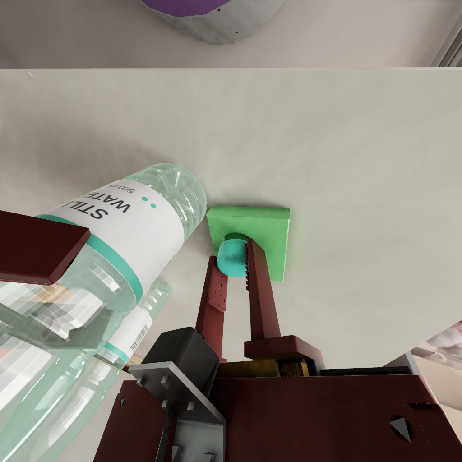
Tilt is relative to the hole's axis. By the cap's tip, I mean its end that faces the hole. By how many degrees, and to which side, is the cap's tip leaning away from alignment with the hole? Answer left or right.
11 degrees, left
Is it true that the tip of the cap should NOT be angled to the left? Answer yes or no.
yes
